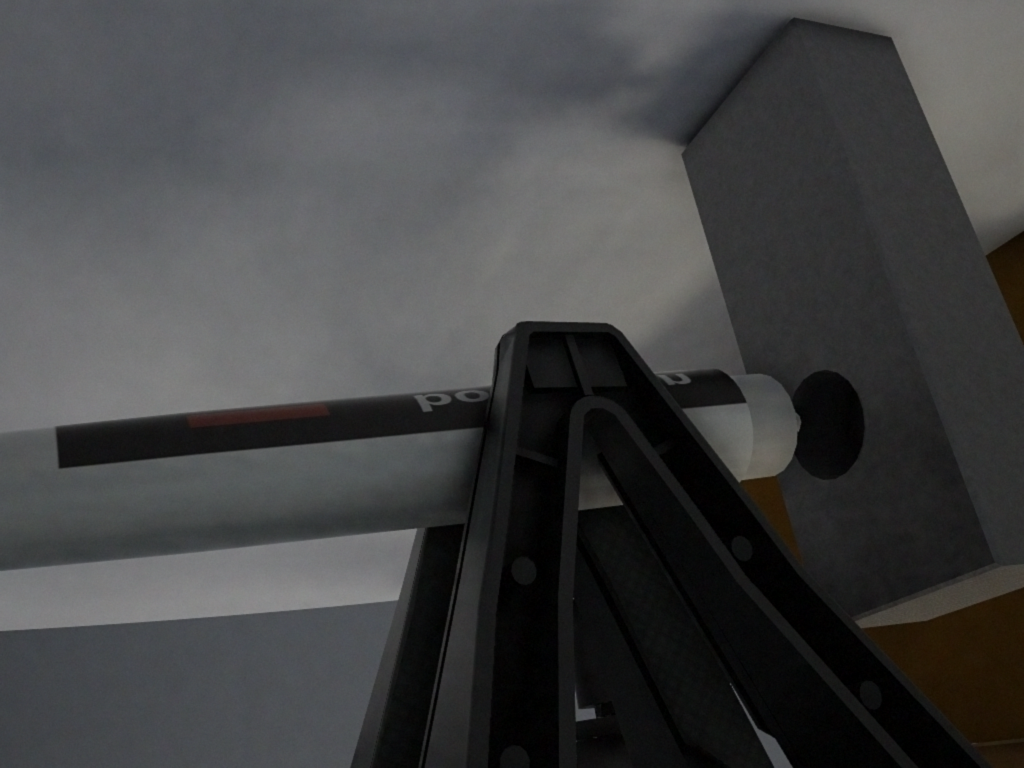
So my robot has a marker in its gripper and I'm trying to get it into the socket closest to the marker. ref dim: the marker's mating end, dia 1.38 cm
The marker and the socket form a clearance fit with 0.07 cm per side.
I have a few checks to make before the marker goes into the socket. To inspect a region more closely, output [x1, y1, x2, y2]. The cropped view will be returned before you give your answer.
[550, 190, 990, 630]
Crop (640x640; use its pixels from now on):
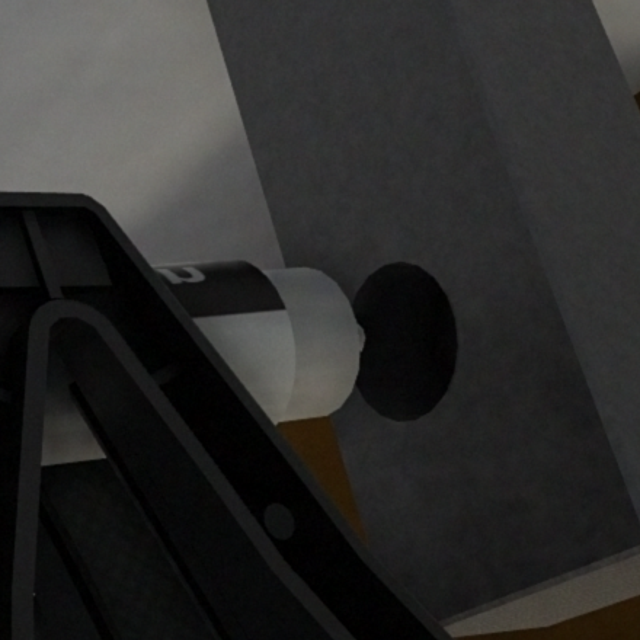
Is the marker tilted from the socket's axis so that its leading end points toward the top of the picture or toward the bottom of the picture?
Up
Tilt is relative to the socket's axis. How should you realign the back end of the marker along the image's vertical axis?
Tilt it up
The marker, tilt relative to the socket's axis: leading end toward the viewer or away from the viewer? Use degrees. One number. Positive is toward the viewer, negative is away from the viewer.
-1
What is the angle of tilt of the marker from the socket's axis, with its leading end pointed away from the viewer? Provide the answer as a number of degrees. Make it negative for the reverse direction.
1
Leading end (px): (359, 337)
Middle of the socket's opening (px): (399, 341)
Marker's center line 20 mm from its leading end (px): (183, 354)
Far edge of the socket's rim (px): (345, 341)
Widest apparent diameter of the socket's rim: 159 px
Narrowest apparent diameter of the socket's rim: 110 px
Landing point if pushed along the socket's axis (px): (394, 336)
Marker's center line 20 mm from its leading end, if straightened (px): (179, 337)
